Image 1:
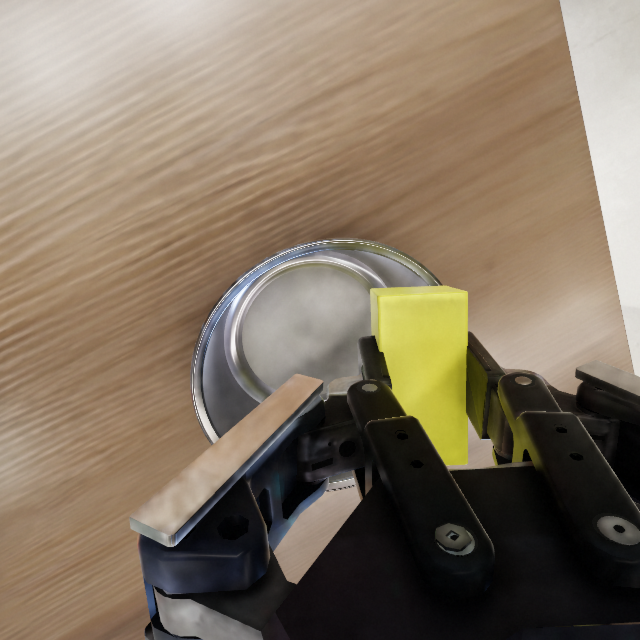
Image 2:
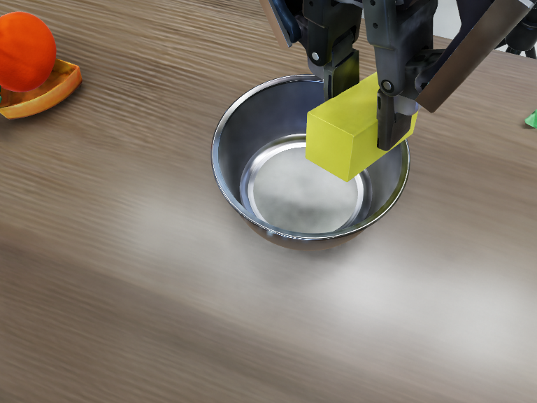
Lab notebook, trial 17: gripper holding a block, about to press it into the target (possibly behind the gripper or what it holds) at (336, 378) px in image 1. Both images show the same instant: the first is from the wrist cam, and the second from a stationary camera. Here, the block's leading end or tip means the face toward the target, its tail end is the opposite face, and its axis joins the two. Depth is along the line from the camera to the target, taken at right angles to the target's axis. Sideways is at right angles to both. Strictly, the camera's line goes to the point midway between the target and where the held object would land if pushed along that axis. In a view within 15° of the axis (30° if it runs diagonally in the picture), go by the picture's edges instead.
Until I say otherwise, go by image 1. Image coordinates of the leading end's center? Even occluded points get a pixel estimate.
x=409, y=362

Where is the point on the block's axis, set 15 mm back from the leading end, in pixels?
x=416, y=372

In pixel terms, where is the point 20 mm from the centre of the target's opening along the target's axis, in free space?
x=349, y=402

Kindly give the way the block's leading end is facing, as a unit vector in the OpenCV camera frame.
[0.01, -0.16, 0.99]

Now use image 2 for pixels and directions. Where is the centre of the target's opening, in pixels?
x=310, y=148

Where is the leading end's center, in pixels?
x=360, y=146

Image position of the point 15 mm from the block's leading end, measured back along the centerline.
x=363, y=123

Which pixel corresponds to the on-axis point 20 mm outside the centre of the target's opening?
x=312, y=127

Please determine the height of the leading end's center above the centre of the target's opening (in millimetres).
15.5 mm

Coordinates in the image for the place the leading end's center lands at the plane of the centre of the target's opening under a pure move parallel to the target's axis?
x=356, y=161

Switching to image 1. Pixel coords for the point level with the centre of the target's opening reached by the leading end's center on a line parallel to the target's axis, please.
x=394, y=346

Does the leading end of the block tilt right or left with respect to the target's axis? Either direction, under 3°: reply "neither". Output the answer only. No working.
Right

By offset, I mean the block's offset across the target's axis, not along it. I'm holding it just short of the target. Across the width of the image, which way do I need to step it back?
To the left.

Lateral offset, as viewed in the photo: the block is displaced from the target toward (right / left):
Right

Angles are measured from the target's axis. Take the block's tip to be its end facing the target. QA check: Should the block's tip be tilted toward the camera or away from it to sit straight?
The tip should be tilted 17° toward the camera.

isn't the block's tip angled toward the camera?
no
